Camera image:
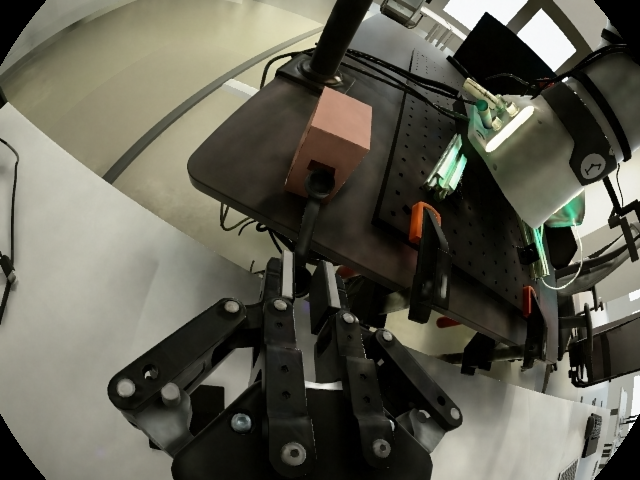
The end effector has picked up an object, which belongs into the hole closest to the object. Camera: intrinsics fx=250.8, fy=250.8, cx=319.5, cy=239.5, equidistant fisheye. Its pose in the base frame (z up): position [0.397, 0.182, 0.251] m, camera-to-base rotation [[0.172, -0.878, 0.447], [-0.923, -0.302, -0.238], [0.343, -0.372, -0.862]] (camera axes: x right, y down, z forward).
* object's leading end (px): [322, 171]
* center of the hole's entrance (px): [322, 169]
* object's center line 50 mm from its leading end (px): [305, 243]
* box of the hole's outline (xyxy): [306, 159, 339, 179]
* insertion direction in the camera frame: [0.17, -0.88, 0.45]
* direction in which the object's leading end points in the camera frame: [0.21, -0.96, 0.21]
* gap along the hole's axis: 0.15 cm
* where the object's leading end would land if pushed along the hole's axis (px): [322, 169]
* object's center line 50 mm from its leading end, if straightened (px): [307, 236]

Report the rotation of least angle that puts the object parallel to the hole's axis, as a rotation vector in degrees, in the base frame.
[0, 14, -3]

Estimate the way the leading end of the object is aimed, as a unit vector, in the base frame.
[0.97, 0.05, 0.25]

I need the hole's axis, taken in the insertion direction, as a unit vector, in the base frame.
[1.00, 0.00, 0.00]

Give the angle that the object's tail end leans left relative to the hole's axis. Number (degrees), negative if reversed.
0

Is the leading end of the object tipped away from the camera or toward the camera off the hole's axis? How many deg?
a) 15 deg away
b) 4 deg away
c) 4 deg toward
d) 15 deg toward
d

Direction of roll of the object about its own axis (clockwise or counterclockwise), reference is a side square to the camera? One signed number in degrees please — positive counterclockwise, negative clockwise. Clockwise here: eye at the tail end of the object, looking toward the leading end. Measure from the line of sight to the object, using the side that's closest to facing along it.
-14

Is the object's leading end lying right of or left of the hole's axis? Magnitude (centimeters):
0.00 cm

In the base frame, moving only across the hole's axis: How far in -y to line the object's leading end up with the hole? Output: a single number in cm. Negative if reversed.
0.00
